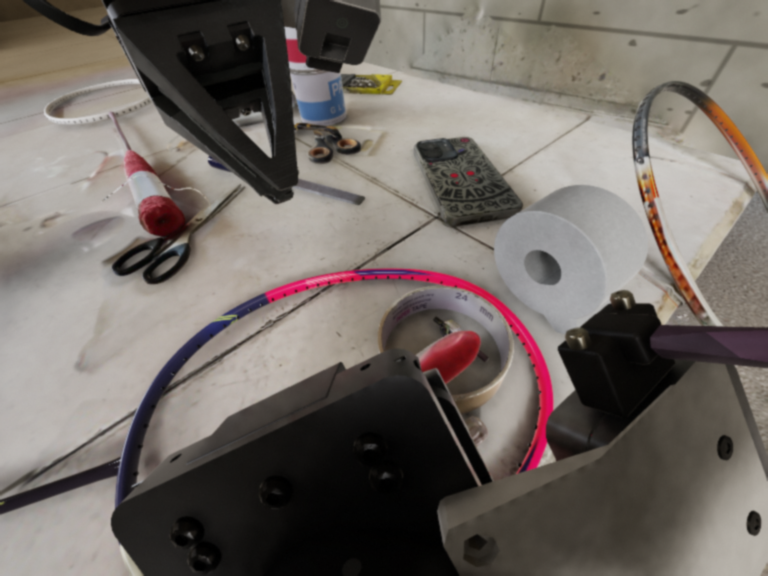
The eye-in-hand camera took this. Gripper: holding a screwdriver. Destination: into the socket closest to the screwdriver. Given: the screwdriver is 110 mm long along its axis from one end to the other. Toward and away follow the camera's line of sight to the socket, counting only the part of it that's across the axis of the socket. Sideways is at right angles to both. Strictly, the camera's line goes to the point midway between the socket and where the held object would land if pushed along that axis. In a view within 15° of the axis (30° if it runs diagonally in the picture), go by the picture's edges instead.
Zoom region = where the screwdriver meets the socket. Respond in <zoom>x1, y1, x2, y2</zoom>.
<zoom>410, 200, 630, 420</zoom>
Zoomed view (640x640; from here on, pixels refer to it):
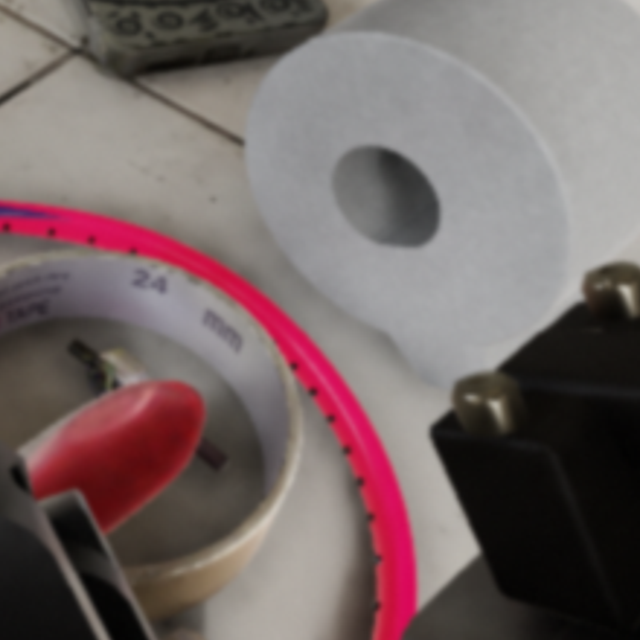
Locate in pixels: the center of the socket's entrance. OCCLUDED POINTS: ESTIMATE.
(383, 199)
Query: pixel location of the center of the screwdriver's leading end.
(195, 396)
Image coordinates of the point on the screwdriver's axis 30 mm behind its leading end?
(71, 483)
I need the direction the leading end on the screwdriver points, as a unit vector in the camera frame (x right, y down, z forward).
[0.83, -0.48, 0.29]
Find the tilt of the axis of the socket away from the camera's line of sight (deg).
46°
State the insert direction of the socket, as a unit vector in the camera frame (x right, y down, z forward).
[0.81, -0.48, 0.35]
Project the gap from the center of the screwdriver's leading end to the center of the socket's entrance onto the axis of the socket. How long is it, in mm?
69.2 mm
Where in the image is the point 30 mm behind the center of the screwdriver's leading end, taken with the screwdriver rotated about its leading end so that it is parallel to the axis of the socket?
(76, 485)
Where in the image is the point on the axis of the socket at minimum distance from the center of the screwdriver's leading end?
(158, 360)
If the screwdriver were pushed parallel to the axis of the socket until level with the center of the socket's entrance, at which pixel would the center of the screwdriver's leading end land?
(421, 226)
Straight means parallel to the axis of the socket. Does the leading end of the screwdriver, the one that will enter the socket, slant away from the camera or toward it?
toward
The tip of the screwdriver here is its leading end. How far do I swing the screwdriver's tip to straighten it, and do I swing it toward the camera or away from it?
3°, away from the camera
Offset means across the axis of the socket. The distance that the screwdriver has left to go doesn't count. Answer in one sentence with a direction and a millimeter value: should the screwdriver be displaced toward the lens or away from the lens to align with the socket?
It should be displaced 2.7 mm away from the lens.
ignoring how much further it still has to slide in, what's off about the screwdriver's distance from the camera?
it's too close
